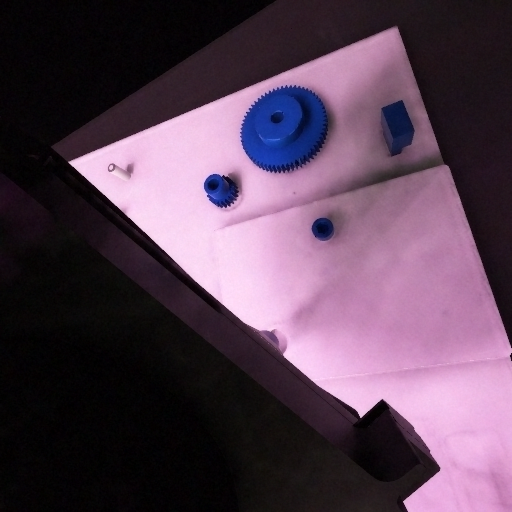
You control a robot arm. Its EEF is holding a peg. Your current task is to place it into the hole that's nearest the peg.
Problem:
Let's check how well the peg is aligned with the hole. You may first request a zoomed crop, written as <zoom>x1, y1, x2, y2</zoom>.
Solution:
<zoom>220, 290, 320, 390</zoom>
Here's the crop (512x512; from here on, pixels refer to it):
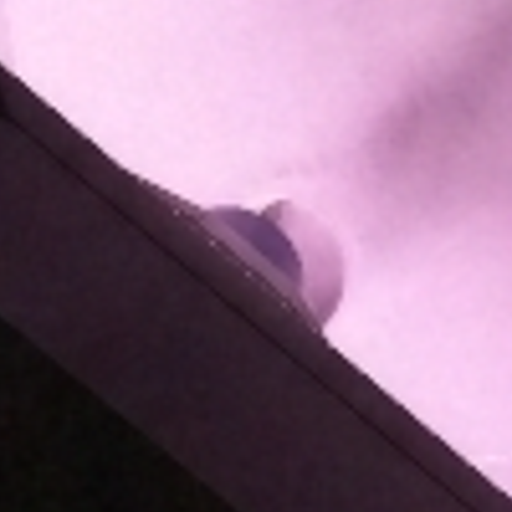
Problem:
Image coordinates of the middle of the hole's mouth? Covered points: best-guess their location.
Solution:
[276, 269]
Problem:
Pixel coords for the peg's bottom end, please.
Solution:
[230, 279]
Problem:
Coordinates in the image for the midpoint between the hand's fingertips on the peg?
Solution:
[171, 322]
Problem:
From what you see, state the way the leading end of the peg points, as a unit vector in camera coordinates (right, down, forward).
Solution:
[0.20, 0.00, 0.98]
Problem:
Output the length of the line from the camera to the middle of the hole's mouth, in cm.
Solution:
20.3 cm
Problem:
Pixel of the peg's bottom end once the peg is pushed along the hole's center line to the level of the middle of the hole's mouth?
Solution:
[300, 259]
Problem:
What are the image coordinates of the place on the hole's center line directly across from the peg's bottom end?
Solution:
[203, 290]
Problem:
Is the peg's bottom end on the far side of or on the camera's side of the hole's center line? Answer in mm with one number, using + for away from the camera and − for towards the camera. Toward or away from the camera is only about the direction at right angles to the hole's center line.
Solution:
-3
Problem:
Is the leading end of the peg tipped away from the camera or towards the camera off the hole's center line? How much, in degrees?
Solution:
Unclear from this view: somewhere between 3 degrees towards and 29 degrees away. A closer look or another angle would help.
